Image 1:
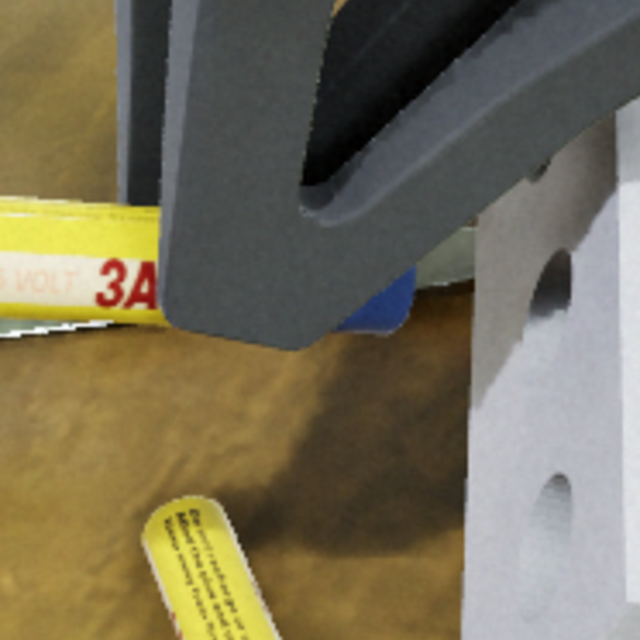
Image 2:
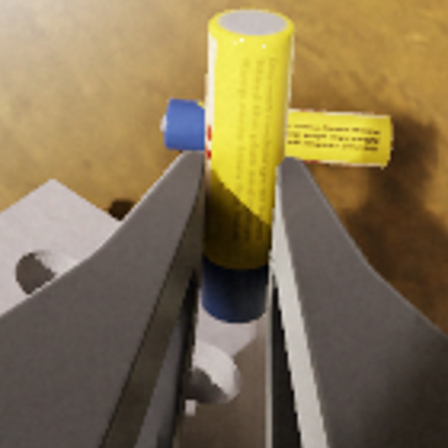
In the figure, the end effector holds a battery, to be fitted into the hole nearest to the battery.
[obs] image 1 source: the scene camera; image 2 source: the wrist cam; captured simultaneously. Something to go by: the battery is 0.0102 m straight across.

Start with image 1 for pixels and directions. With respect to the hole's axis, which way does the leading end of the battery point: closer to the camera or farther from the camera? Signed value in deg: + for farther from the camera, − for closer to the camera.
17
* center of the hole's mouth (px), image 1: (546, 316)
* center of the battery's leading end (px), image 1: (400, 280)
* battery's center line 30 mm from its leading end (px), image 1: (94, 262)
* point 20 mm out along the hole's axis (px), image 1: (344, 266)
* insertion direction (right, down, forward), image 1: [0.95, 0.22, 0.21]
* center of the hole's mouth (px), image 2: (199, 370)
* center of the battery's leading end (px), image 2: (235, 307)
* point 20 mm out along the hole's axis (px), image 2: (250, 280)
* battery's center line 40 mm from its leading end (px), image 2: (250, 53)
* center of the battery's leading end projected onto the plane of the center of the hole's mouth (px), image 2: (200, 370)
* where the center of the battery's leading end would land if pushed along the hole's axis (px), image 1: (545, 316)
